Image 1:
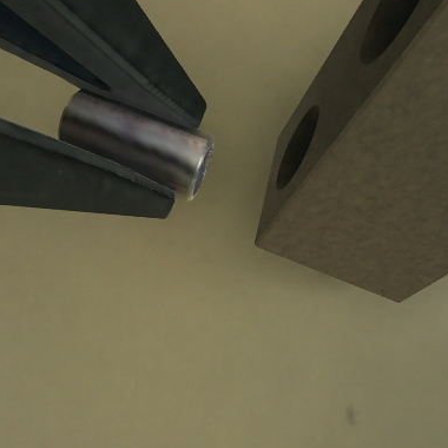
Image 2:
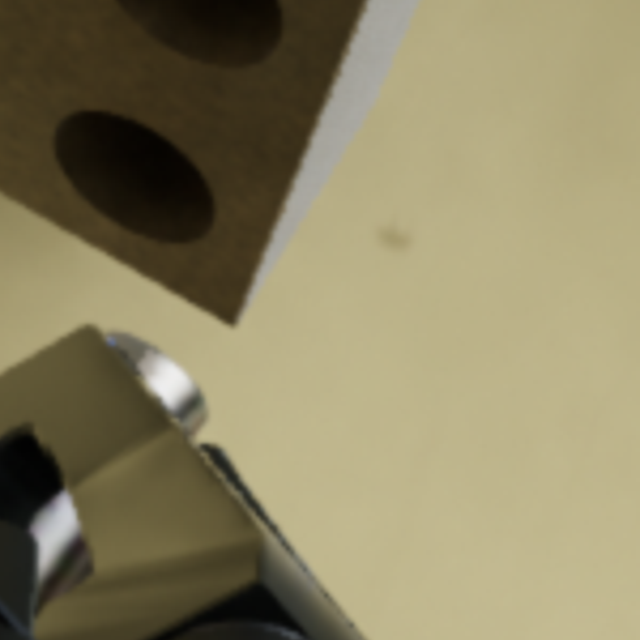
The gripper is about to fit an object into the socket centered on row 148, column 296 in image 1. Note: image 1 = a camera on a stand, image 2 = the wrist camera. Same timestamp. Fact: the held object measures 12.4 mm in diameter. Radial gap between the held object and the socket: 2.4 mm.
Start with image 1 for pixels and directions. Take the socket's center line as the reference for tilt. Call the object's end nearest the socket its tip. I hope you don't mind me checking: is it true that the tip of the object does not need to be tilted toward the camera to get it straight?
Yes
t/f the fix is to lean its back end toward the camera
true
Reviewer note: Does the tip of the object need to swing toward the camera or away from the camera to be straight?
The tip needs to swing 9° away from the camera.
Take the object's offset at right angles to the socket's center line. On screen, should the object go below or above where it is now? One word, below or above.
above
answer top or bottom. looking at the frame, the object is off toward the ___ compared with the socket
bottom
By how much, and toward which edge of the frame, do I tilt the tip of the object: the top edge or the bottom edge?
2° toward the bottom edge
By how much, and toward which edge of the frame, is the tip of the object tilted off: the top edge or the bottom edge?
2° toward the top edge
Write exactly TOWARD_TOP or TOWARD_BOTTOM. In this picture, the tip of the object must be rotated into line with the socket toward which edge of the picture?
TOWARD_BOTTOM
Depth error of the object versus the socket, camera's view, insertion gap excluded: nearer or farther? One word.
nearer
